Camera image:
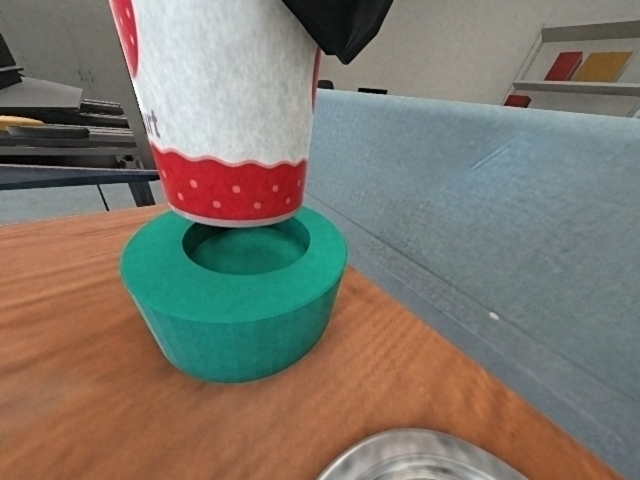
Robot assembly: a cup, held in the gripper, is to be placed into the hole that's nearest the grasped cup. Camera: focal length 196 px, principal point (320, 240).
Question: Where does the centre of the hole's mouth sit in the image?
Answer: (252, 233)
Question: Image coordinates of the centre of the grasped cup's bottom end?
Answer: (242, 198)
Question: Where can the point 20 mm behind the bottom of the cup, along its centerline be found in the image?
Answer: (238, 136)
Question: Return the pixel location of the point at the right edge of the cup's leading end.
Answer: (300, 199)
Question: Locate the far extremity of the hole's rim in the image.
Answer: (250, 207)
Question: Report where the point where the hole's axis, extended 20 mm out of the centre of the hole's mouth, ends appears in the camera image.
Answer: (250, 184)
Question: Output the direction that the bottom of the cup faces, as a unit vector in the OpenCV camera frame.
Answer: [-0.15, 0.83, 0.53]
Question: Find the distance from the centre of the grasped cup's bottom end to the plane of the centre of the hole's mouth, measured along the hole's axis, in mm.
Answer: 14.0
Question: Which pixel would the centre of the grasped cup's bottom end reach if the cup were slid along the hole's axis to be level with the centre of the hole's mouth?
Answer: (244, 230)
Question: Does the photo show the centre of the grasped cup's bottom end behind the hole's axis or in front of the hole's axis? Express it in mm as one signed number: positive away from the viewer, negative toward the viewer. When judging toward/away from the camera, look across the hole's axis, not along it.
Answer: 2.2
